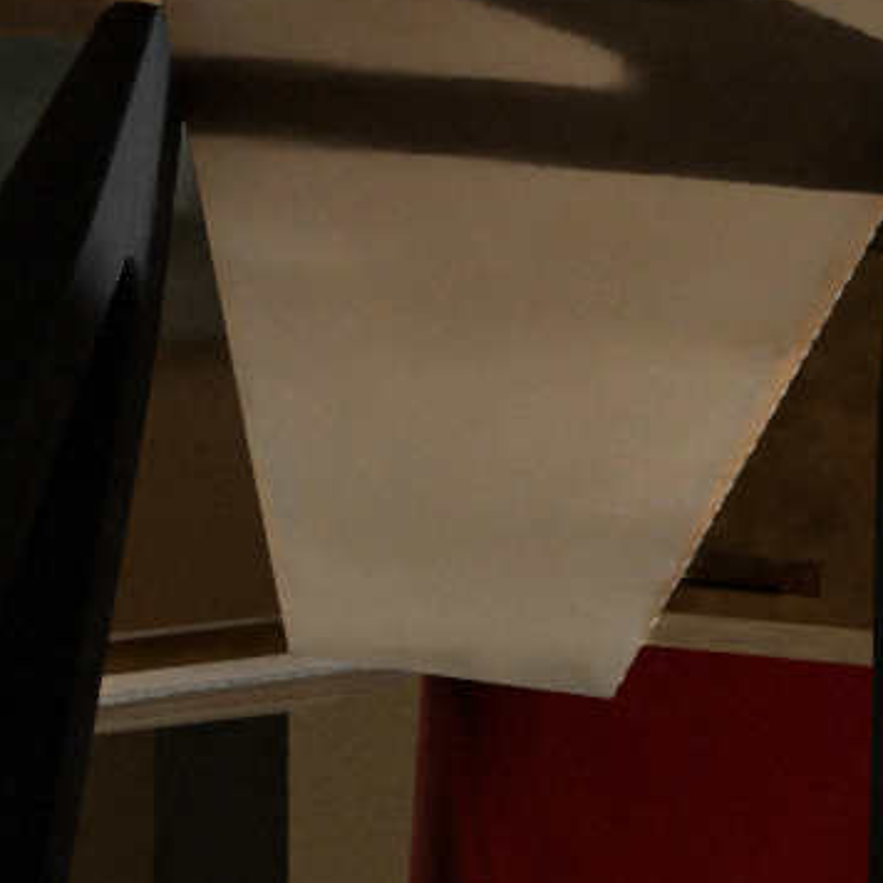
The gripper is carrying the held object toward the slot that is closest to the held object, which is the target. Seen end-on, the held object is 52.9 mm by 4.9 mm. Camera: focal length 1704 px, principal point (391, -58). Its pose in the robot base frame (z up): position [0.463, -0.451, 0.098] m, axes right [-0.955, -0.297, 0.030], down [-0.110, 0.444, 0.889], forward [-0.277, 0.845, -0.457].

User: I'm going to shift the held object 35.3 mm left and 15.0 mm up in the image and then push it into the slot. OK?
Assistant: No. That move goes the wrong way. Tilt the held object's tail end 6° down in the image, pivoting on its leading end. Turn it 2° counterclockwise, as seen from its tail end. Shift the held object 35.3 mm right and 15.0 mm up in the image. Then slide it straight in.
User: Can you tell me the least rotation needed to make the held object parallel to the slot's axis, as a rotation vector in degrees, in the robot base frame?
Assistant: [-6, -2, 1]
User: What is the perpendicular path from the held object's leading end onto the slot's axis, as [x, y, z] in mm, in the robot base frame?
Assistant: [-34.0, -11.0, -13.9]
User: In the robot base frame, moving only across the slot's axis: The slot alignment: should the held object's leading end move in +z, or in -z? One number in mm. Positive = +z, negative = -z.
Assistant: -13.9
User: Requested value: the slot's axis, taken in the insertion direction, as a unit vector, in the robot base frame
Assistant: [-0.31, 0.95, 0.00]
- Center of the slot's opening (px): (659, 565)
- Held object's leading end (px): (450, 661)
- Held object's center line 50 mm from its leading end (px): (460, 591)
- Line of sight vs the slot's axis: 10°
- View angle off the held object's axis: 10°
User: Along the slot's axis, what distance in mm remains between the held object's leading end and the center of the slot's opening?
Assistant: Can't tell exactly when looking along the axis: probably 0 to 16 mm. A side view would help.
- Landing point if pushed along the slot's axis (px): (450, 662)
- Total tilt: 6°
